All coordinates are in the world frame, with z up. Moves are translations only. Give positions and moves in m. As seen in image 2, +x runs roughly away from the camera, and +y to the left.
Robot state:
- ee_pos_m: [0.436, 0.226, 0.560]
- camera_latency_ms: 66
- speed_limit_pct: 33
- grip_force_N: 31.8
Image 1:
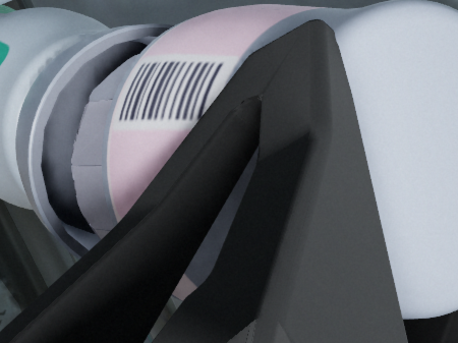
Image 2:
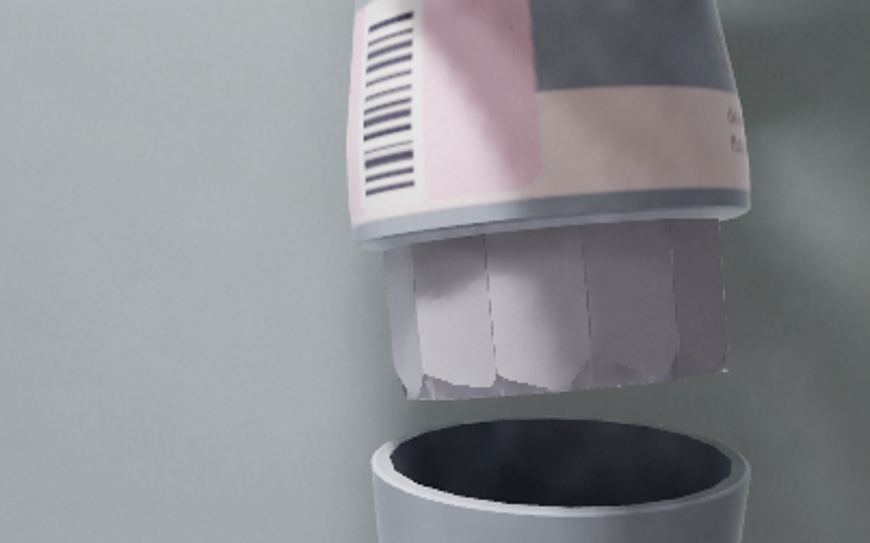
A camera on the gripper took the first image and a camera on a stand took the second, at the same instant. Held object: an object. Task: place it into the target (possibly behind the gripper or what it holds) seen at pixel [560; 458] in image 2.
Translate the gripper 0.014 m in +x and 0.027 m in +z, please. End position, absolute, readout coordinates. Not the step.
[0.450, 0.226, 0.587]

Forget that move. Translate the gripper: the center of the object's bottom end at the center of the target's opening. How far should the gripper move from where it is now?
[0.000, 0.000, -0.011]
